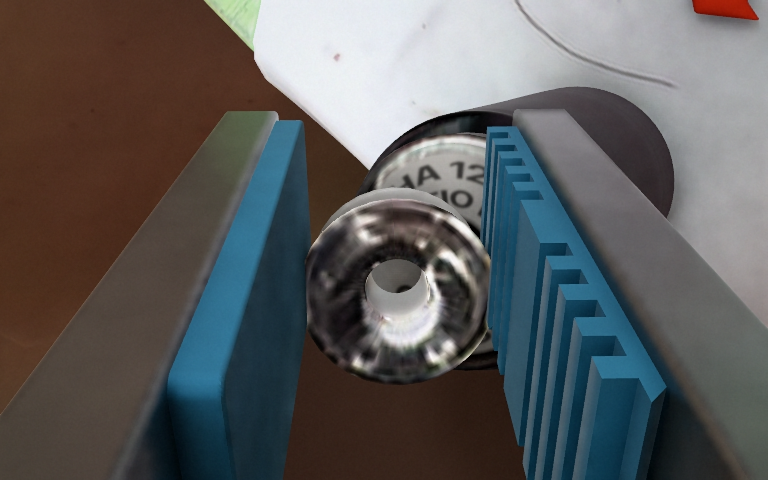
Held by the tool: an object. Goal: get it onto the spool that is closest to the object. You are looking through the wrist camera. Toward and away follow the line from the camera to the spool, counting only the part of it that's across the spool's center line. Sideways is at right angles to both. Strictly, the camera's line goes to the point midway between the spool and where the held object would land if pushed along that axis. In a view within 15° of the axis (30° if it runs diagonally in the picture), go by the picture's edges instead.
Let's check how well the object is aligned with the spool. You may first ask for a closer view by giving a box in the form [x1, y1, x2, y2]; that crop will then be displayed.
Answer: [200, 0, 660, 460]
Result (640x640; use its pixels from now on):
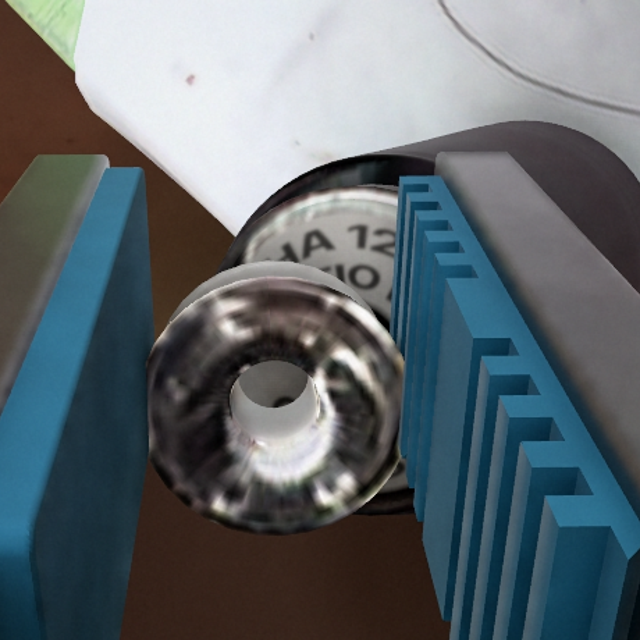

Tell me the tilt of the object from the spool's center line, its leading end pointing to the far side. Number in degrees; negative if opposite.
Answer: 16

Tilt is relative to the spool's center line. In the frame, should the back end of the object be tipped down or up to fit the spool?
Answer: up

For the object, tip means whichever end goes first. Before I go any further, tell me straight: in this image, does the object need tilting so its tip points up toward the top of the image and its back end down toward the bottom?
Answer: No

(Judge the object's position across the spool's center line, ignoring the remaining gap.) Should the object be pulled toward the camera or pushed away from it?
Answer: pulled

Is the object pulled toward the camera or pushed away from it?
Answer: pushed

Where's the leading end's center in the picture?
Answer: [273, 374]

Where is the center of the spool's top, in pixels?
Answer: [350, 355]

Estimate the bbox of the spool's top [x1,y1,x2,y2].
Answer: [200, 186, 522, 516]

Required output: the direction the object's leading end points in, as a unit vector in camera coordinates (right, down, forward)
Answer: [0.00, -0.27, 0.96]

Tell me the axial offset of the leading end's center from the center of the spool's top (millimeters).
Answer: 7.8 mm

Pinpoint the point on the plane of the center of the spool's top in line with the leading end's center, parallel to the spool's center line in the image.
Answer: [302, 358]

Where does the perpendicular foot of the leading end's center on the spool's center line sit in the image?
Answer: [324, 371]
